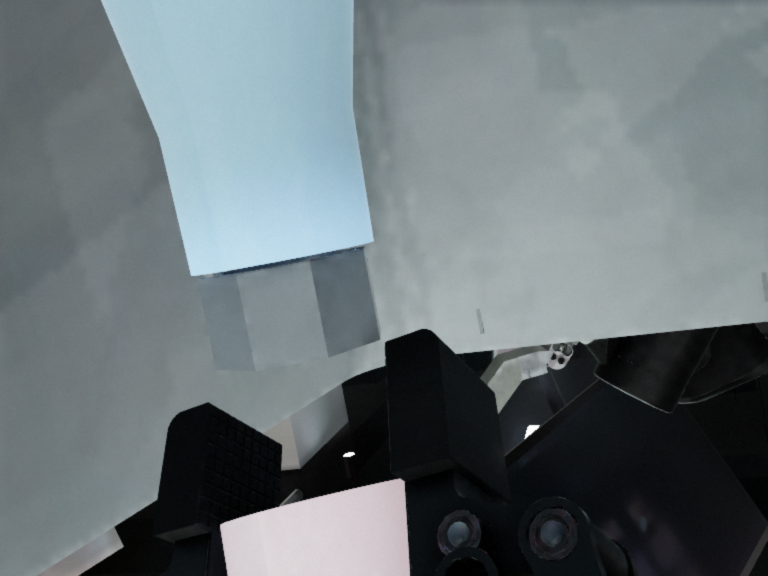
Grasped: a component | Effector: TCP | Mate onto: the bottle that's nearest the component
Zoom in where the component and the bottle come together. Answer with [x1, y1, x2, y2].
[100, 156, 520, 576]
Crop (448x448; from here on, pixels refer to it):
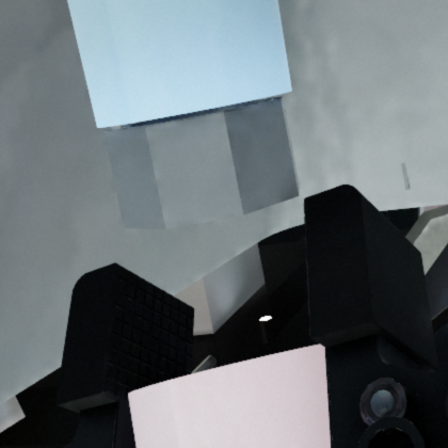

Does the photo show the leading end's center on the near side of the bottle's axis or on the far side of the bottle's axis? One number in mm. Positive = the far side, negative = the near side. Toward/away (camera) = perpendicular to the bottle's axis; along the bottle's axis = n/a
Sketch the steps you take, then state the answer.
Leading end at (247, 365), bottle at (215, 205)
Gap along the axis ≈ 19.6 mm
Pushed straight on, it lands at (217, 215)
Its miss has a component of 9.5 px to the near side
Scale that way ≈ 1.18 px/mm
Offset = 9.5 / 1.18 = 8.1 mm
Answer: -8.1

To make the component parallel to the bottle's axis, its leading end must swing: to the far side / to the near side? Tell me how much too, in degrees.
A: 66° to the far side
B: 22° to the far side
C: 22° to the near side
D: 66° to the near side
C
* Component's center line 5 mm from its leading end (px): (255, 406)
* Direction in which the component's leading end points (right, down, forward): [-0.23, -0.93, 0.29]
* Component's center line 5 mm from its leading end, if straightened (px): (254, 403)
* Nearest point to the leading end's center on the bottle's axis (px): (243, 345)
